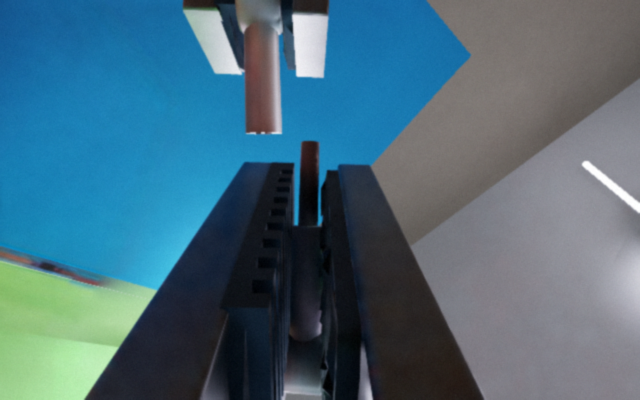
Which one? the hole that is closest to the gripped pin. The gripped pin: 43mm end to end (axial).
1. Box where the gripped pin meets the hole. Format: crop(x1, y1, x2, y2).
crop(210, 70, 460, 320)
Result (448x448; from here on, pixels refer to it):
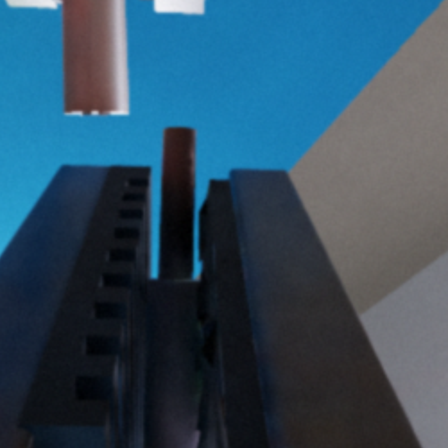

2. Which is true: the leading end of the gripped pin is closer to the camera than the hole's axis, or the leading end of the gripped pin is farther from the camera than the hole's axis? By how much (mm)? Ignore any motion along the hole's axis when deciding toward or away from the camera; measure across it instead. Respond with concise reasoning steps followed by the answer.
Leading end at (179, 126), hole at (96, 112)
Gap along the axis ≈ 1.3 mm
Pushed straight in, it lands at (180, 113)
Its miss has a component of 2.1 px closer to the camera
Scale that way ≈ 0.89 px/mm
Offset = 2.1 / 0.89 = 2.4 mm
Final answer: Closer, 2.4 mm

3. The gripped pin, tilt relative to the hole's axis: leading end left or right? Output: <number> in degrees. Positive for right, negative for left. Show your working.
Leading end at (179, 126)
30 mm back along its center line: (171, 438)
If it were straight, that would be at (170, 427)
The difference has a component of 0.6 px left
At about 10.17 px/mm, that's 0.6 / 10.17 = 0.1 mm
Its back end leans asin(0.1 / 30) = 0° that way
Final answer: 0
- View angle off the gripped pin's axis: 80°
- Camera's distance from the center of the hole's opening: 7.2 cm
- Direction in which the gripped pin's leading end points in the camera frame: [0.03, -1.00, 0.03]
